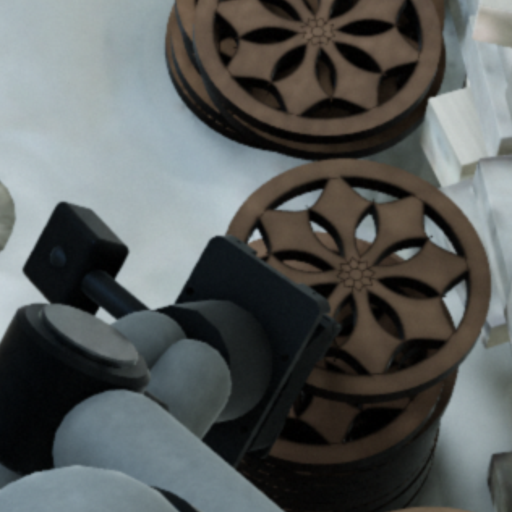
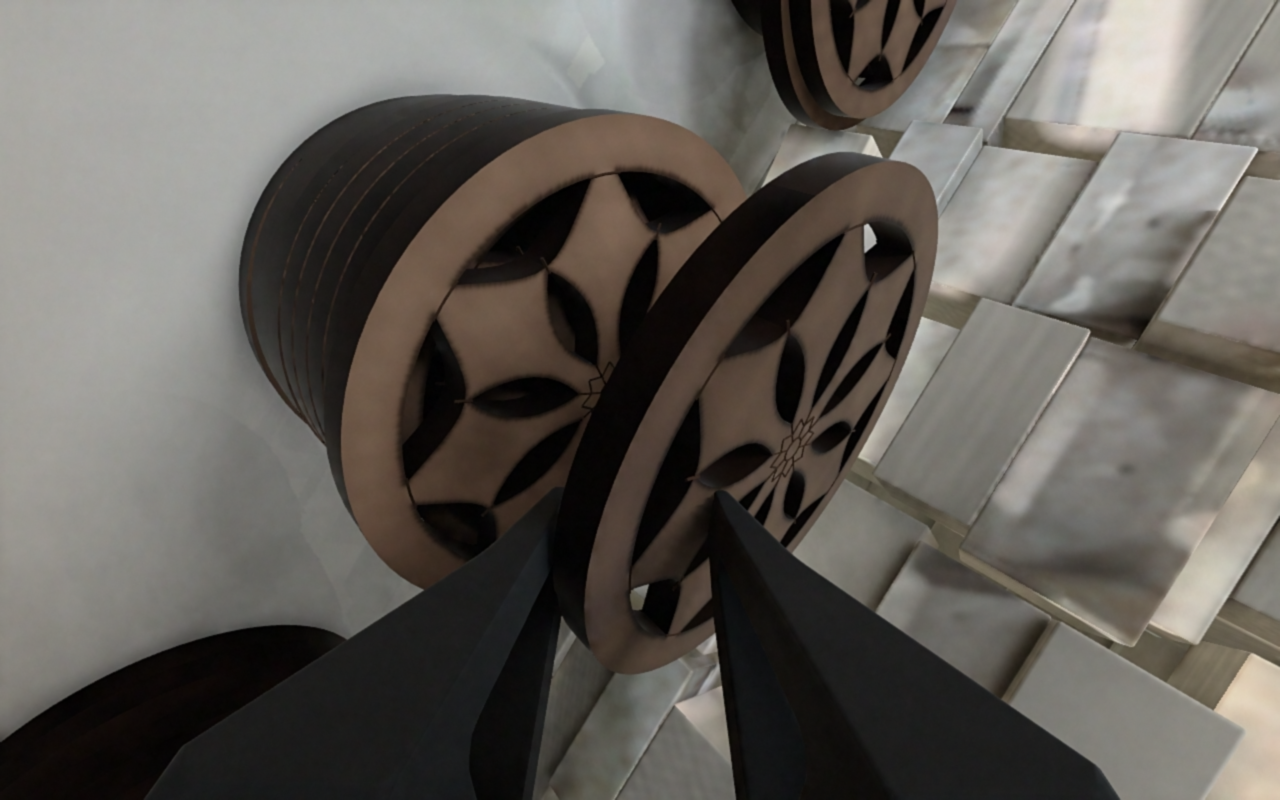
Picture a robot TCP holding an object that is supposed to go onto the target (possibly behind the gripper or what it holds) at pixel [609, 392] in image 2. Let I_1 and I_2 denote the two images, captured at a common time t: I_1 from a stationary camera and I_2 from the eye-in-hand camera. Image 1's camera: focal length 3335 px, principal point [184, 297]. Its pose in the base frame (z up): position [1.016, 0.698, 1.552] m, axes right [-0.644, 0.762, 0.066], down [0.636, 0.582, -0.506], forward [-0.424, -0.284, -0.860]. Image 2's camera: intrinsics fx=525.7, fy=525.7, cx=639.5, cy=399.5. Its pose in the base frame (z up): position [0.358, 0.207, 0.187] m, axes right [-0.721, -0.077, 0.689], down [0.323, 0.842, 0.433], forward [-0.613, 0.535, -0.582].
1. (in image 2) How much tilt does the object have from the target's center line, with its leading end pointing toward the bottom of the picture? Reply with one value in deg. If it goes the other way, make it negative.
-1
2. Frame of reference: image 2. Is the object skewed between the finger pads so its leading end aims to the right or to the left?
Left
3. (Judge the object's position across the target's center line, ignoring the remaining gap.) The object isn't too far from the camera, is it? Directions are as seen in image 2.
Yes, it is.
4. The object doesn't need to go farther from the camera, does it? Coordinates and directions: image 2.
No, it doesn't.
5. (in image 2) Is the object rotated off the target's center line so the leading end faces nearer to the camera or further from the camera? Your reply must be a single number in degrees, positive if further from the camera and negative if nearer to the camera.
-1
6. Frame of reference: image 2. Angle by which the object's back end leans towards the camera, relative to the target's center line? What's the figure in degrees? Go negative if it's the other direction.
-1
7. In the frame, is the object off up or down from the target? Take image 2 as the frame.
up
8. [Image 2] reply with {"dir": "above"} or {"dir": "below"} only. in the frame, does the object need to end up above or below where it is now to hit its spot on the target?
{"dir": "below"}
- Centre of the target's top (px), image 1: [314, 345]
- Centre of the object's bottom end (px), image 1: [353, 284]
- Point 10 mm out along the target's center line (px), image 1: [316, 335]
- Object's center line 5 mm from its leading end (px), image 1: [354, 279]
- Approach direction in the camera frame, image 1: [-0.07, 0.51, 0.86]
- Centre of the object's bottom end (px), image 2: [761, 430]
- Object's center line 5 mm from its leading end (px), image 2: [777, 439]
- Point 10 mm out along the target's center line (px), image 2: [634, 408]
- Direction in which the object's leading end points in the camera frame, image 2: [-0.69, -0.45, 0.56]
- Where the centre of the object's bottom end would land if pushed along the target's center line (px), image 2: [665, 375]
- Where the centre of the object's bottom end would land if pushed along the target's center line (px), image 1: [345, 319]
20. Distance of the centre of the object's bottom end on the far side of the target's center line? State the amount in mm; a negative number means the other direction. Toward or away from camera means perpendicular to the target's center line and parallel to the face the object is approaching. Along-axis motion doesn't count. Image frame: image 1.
18
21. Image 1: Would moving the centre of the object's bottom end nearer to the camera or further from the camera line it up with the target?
Nearer
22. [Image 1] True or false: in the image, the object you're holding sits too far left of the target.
False
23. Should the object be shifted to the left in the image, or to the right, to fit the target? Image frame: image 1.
It should be shifted to the left.
